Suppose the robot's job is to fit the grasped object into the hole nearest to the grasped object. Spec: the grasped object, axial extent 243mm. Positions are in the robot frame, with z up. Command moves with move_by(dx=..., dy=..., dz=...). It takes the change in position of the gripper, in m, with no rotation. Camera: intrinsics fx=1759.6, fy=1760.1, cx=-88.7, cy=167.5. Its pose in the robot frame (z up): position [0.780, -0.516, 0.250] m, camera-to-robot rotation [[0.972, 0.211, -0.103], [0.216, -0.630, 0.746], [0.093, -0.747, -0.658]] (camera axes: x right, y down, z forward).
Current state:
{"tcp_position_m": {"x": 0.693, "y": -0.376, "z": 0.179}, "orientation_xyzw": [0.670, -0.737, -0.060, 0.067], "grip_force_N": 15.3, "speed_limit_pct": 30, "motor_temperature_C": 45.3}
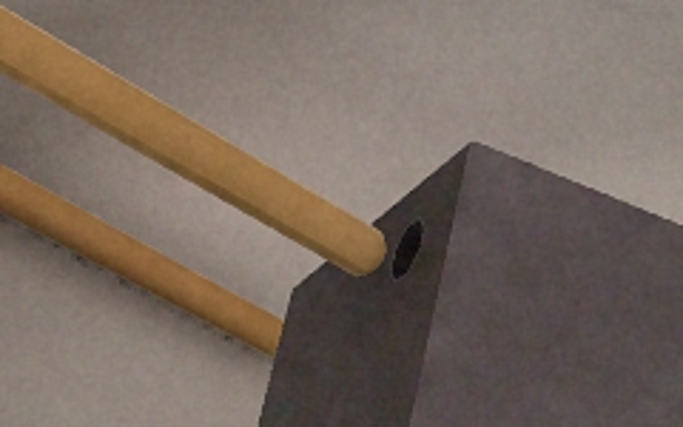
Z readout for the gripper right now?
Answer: 0.179
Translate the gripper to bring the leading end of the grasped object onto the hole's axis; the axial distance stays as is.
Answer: move_by(dx=0.000, dy=0.003, dz=0.000)
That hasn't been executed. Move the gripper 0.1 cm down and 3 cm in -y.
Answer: move_by(dx=0.000, dy=-0.030, dz=-0.001)
